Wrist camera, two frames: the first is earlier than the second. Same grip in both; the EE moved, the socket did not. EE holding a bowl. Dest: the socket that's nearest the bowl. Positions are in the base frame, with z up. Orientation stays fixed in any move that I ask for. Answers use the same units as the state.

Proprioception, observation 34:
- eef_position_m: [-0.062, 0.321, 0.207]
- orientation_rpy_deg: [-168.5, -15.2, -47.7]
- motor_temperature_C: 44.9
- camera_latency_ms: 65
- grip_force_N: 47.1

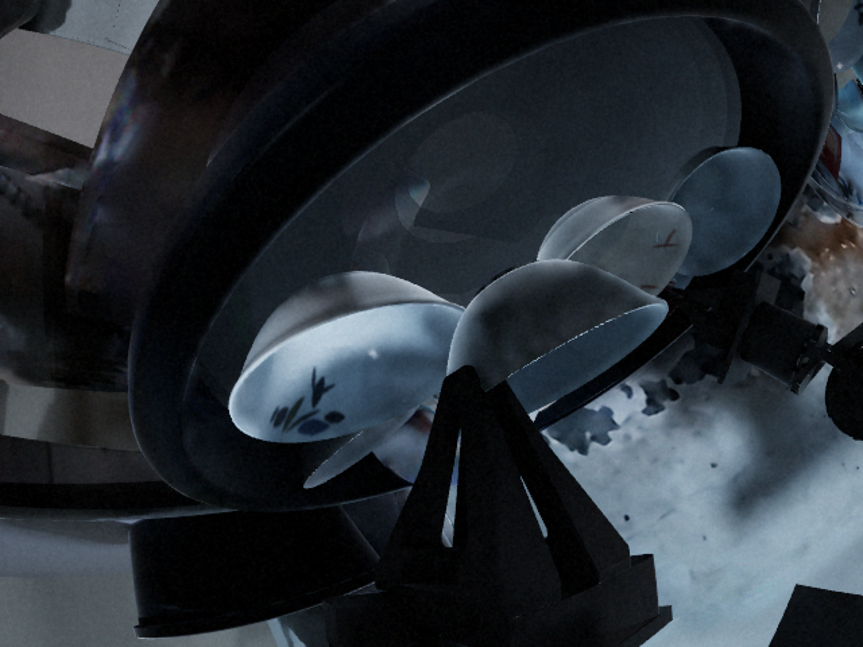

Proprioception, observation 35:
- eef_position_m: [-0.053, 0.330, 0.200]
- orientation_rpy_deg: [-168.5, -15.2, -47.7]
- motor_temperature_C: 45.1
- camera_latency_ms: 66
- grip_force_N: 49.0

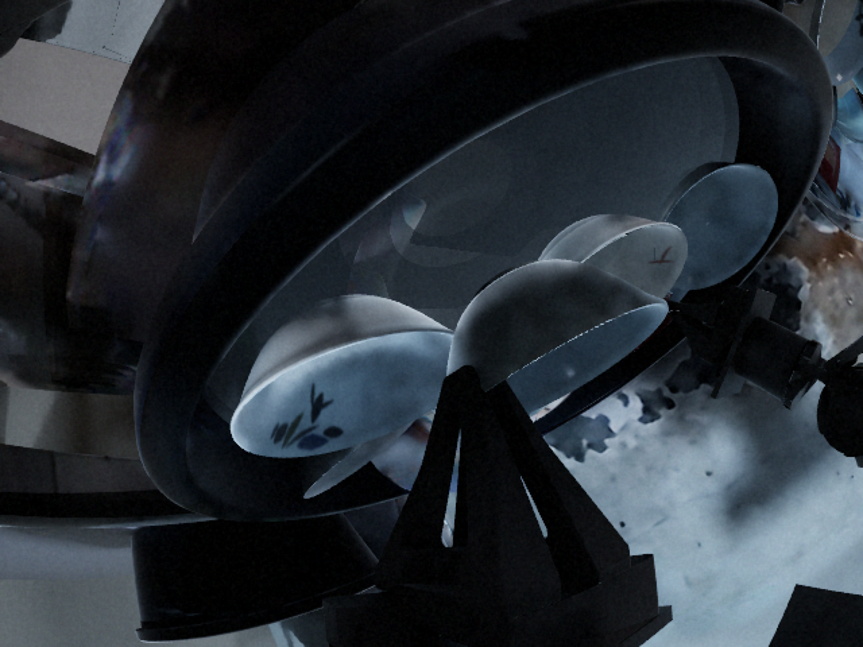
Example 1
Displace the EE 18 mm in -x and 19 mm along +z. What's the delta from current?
[-0.018, 0.000, 0.019]
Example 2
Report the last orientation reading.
[-168.5, -15.2, -47.7]
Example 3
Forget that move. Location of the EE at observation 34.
[-0.062, 0.321, 0.207]
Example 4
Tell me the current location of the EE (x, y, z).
[-0.053, 0.330, 0.200]
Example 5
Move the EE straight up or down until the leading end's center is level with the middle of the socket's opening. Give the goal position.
[-0.053, 0.330, 0.153]
